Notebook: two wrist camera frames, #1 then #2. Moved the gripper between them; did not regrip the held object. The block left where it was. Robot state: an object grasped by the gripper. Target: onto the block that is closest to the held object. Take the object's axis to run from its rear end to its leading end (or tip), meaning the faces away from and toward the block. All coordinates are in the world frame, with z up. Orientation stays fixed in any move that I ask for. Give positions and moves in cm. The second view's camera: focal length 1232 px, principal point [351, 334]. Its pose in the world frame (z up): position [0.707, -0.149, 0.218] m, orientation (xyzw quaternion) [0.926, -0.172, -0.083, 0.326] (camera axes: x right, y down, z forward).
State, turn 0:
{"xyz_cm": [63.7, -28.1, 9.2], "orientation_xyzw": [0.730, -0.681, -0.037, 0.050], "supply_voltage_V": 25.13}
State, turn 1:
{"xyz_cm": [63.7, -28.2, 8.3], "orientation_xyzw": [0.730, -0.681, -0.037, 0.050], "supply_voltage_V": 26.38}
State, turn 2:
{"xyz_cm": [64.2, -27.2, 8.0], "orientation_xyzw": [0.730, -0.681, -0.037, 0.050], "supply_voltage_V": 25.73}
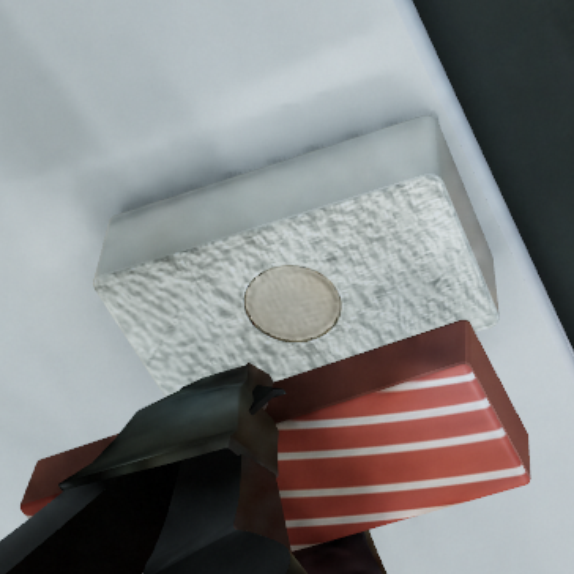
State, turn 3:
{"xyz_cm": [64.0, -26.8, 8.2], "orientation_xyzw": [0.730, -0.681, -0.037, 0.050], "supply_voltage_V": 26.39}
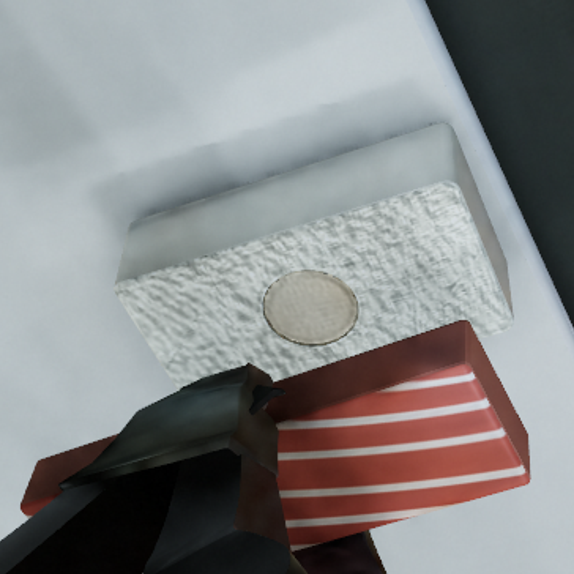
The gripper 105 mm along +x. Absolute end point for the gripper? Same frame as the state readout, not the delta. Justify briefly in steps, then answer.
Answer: Now at [64.0, -26.8, 8.2]
Move by [10.5, 0.0, 0.0]
x: 64.0 + 10.5 = 74.5
y: -26.8 + 0.0 = -26.8
z: 8.2 + 0.0 = 8.2
Final answer: [74.5, -26.8, 8.2]
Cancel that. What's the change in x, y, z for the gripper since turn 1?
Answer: [0.3, 1.4, -0.1]
